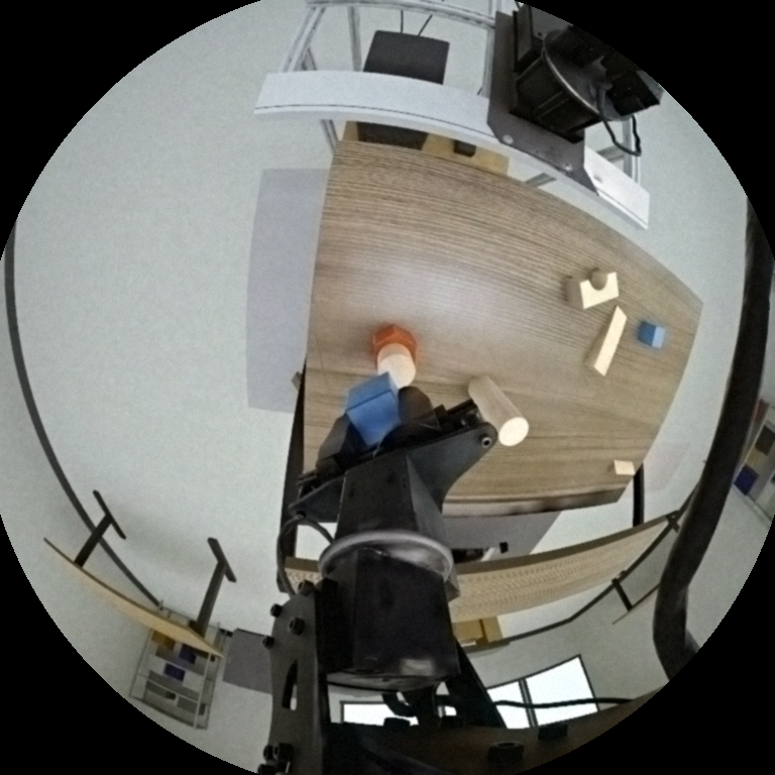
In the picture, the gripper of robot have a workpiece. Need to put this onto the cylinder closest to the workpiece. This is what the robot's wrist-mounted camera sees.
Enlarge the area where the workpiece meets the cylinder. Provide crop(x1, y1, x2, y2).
crop(310, 310, 440, 440)
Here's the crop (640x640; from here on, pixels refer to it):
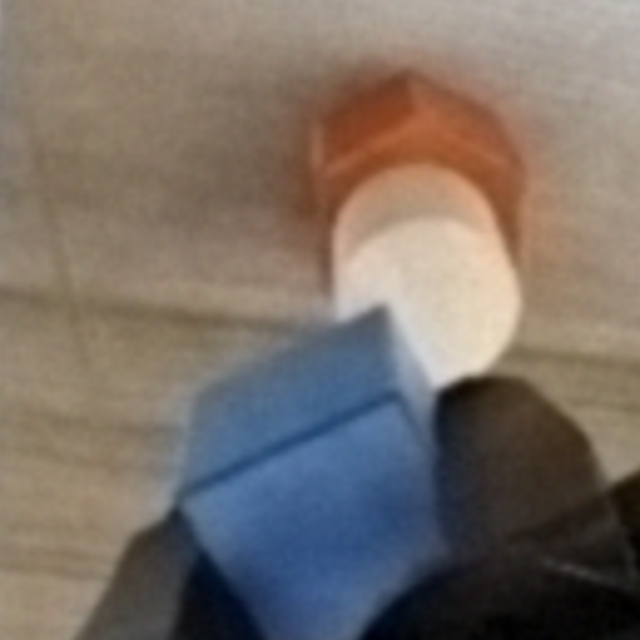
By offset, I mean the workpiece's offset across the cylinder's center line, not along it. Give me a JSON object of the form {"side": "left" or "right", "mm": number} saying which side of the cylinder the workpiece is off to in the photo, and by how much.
{"side": "left", "mm": 15.8}
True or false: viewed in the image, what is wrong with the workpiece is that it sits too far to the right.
False
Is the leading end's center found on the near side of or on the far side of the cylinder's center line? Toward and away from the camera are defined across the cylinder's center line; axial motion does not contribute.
Far side
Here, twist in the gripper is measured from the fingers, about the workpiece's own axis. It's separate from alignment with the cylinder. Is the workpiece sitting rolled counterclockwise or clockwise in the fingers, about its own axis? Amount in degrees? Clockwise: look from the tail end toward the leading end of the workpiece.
Clockwise, 1 degree
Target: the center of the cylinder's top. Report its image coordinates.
(428, 306)
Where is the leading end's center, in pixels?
(333, 433)
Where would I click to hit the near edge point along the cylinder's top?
(418, 217)
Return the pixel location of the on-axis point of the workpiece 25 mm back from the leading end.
(337, 524)
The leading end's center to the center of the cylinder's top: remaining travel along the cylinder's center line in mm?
33.5 mm
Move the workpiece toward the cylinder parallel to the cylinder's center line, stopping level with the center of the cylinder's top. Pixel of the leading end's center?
(329, 337)
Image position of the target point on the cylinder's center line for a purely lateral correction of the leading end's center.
(448, 397)
